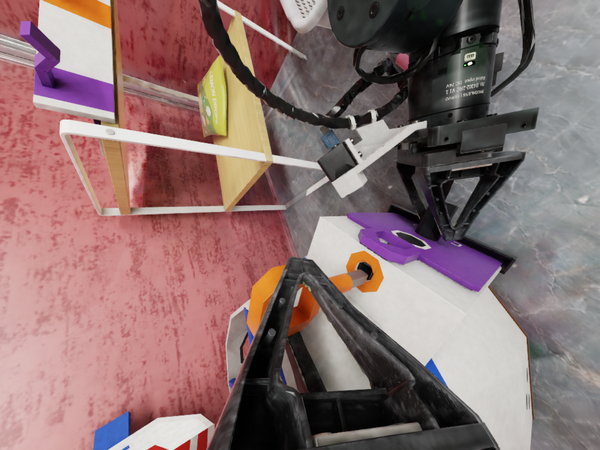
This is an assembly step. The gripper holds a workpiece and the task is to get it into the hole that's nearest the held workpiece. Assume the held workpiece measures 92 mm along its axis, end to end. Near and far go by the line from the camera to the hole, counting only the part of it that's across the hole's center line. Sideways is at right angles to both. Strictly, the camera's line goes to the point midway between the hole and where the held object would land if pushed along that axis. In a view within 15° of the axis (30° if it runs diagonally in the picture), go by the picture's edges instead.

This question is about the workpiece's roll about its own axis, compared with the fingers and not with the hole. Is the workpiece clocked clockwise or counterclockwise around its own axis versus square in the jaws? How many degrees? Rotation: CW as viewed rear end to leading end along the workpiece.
Can't tell exactly from this view: somewhere between 9.0° counterclockwise and 38.0° counterclockwise. A closer look or another angle would help.
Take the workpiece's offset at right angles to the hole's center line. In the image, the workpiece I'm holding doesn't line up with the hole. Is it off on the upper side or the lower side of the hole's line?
lower
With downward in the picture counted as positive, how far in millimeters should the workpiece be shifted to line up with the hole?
-3.0 mm
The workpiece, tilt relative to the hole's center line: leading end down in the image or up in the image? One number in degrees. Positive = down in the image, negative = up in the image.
0.4
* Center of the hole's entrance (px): (363, 271)
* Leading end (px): (364, 275)
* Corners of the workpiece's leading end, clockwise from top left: (362, 269), (369, 274), (366, 281), (359, 276)
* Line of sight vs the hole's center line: 36.4°
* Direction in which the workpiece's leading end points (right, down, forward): [0.79, -0.05, 0.62]
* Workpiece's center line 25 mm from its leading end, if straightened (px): (343, 282)
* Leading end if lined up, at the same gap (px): (360, 272)
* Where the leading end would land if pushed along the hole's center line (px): (367, 274)
